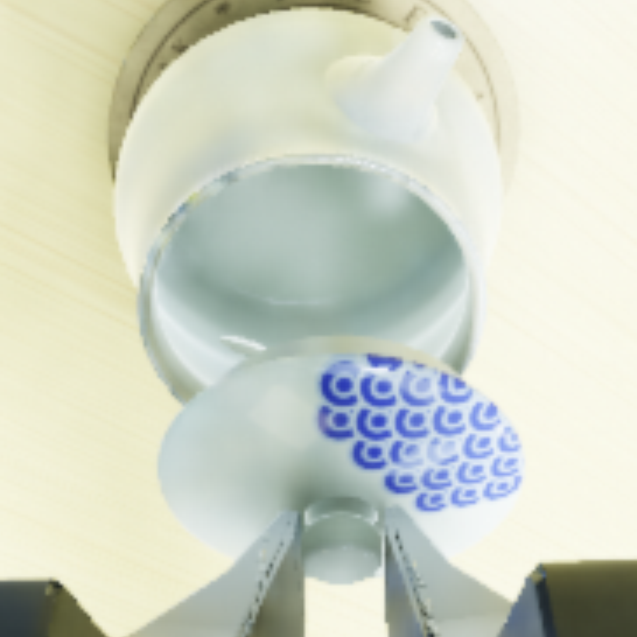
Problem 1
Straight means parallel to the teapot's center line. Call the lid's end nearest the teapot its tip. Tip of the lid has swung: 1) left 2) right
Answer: 2

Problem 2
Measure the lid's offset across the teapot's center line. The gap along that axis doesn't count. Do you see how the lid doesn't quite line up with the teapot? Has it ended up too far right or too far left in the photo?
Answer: It's ended up too far right.

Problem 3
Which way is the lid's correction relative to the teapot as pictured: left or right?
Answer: Left

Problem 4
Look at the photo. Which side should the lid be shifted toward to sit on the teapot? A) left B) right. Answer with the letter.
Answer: A

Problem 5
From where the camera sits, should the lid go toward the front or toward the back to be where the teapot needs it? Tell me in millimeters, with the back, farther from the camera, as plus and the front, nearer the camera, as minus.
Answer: -18.1 mm

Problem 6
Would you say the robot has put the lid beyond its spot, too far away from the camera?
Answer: Yes

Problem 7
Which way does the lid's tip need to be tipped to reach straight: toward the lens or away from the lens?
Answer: Away from the lens, by 12.3°.

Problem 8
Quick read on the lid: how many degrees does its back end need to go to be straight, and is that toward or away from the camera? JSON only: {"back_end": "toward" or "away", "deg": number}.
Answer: {"back_end": "toward", "deg": 12.3}
